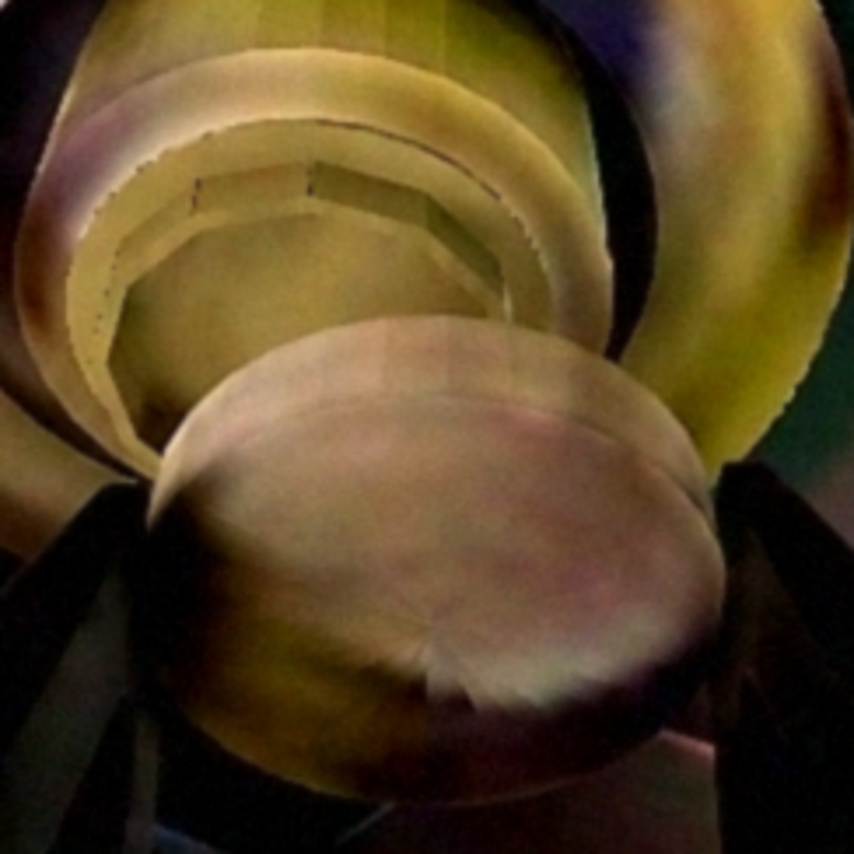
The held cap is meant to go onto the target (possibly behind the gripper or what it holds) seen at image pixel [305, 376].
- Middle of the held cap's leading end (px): (431, 542)
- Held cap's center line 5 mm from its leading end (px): (431, 592)
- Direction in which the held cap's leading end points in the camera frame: [-0.02, -0.47, 0.88]
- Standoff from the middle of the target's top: 17.5 mm
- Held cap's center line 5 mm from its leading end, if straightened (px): (431, 594)
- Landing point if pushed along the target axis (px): (431, 382)
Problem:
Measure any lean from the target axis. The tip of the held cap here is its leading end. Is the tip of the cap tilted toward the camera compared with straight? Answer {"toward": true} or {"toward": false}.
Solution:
{"toward": false}
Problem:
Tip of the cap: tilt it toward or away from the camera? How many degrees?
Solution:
Toward, 3°
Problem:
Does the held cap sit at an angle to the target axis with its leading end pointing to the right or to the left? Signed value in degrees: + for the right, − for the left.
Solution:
0
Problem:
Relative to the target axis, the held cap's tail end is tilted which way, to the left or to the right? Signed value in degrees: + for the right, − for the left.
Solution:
0
